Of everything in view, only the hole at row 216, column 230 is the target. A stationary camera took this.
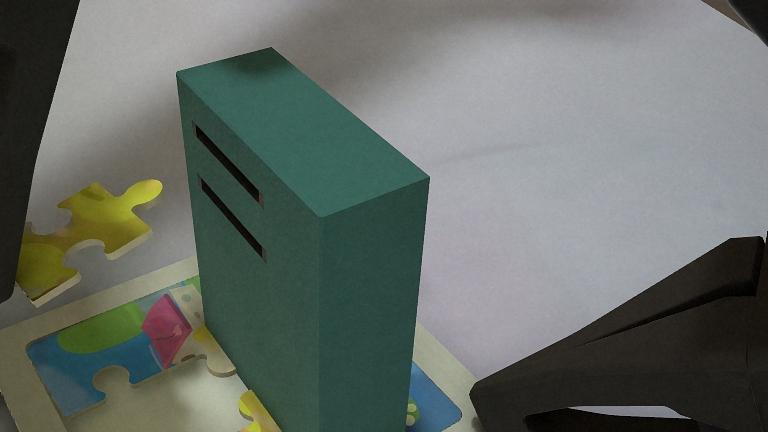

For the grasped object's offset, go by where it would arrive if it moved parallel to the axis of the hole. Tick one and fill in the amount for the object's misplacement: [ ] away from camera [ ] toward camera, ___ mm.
Away from camera, 15 mm
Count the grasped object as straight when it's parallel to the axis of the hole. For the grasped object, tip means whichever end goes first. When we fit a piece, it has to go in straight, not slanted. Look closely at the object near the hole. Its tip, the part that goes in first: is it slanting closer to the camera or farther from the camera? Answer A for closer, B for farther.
A
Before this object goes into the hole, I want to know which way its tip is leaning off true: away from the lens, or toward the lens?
Toward the lens
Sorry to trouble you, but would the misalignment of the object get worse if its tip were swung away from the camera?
No
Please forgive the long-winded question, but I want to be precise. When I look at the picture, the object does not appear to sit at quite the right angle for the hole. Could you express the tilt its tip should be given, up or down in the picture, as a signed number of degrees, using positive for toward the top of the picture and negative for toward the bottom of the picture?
-13°
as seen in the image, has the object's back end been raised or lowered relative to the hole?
it's been lowered.
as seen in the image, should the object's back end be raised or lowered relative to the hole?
it should be raised.
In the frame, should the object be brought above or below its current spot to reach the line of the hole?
Below
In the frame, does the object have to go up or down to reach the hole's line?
It has to go down in the frame.
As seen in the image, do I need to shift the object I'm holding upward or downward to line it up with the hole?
downward
